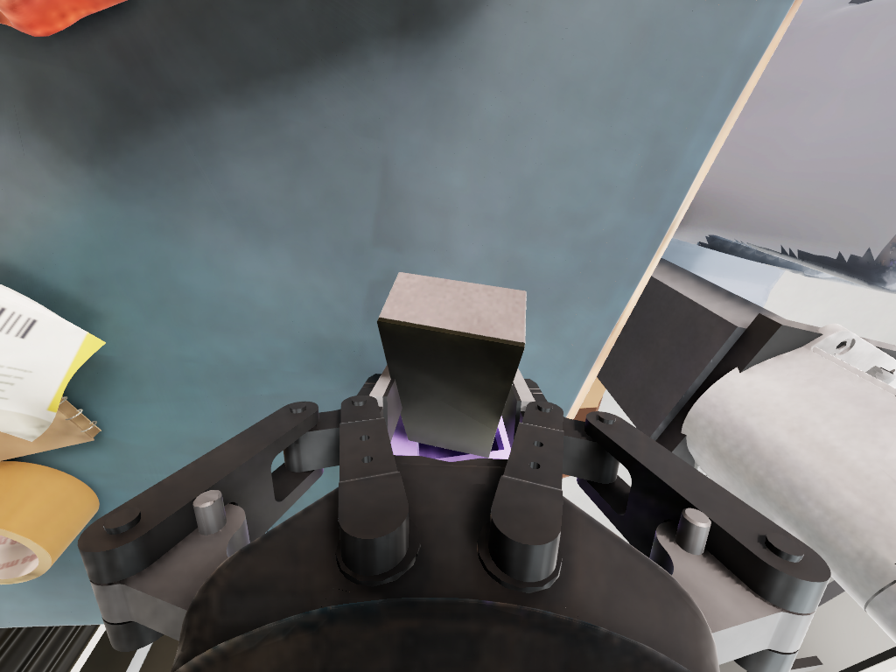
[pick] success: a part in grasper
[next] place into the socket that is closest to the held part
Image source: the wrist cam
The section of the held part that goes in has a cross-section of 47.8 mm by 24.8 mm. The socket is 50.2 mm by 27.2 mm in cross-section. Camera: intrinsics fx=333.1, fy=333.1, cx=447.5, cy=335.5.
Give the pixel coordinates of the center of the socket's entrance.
(458, 432)
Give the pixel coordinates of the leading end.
(452, 428)
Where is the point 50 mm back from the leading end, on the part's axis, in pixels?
(453, 389)
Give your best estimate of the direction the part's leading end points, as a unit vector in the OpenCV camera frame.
[0.00, 0.60, 0.80]
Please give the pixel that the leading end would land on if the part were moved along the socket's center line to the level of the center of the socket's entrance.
(452, 429)
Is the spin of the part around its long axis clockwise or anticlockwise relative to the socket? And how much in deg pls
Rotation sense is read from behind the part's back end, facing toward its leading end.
Clockwise, 20°
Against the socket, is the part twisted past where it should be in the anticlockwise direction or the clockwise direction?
clockwise
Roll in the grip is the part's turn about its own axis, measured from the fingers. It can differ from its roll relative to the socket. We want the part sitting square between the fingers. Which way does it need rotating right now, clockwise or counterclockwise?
It needs rotating counterclockwise, by 10°.
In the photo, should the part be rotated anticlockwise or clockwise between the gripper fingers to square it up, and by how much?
It should be rotated 10° anticlockwise between the fingers.
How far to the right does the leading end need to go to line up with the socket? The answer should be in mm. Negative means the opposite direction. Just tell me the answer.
3
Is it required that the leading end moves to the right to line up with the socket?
Yes
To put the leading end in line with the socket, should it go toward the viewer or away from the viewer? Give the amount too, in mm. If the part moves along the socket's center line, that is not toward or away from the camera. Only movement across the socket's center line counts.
Toward, 2 mm
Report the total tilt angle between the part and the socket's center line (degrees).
1°
